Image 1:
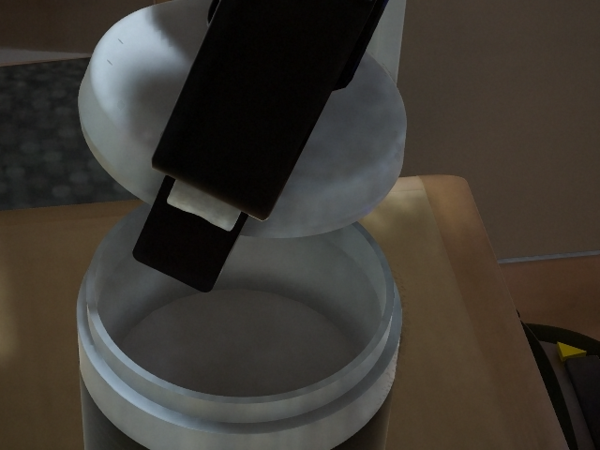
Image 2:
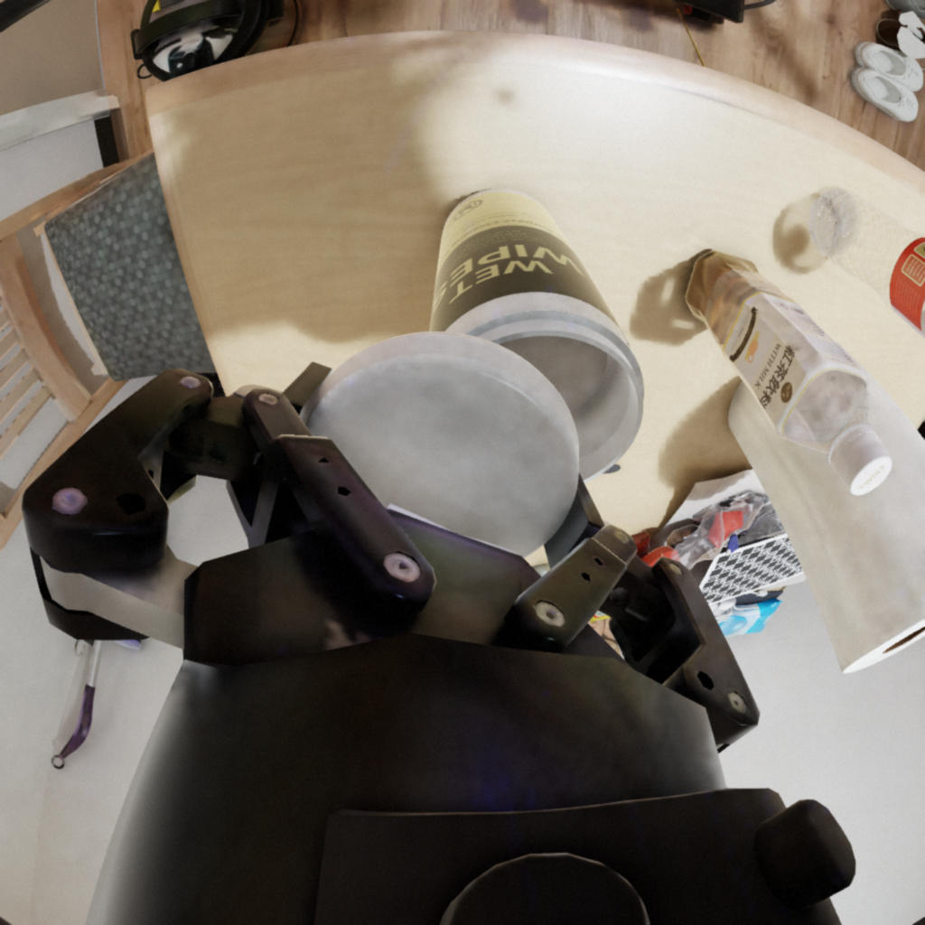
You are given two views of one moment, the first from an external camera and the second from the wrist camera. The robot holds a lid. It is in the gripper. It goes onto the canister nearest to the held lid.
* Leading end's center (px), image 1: (241, 130)
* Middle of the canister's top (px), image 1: (240, 282)
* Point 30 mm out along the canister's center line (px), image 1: (243, 194)
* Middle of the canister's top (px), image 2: (538, 426)
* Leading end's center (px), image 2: (440, 458)
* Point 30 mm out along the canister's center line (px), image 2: (549, 491)
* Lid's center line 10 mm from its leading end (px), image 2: (437, 478)
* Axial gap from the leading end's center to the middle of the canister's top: 21.2 mm
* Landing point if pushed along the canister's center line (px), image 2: (442, 414)
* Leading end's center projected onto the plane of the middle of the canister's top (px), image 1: (239, 191)

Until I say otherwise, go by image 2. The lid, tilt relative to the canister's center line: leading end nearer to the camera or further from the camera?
Further

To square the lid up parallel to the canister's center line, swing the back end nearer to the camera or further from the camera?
Further

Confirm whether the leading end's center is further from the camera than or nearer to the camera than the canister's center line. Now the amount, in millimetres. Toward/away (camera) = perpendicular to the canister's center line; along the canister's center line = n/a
7.9 mm nearer

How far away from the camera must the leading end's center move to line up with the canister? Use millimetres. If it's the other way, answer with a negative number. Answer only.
7.9

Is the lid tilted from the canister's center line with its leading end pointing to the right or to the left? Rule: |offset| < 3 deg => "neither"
neither

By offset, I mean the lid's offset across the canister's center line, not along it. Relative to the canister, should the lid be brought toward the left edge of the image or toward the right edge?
It should be brought toward the right edge.

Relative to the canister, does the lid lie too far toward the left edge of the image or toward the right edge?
It lies too far toward the left edge.

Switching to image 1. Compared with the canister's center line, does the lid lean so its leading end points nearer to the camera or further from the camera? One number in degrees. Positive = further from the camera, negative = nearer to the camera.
-4

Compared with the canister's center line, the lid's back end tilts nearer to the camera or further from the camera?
Further

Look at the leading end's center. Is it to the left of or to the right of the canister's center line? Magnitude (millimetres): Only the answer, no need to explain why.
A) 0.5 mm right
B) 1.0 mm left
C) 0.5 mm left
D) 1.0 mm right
B

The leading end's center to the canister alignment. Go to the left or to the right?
Right

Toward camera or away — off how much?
34.3 mm away from the camera.
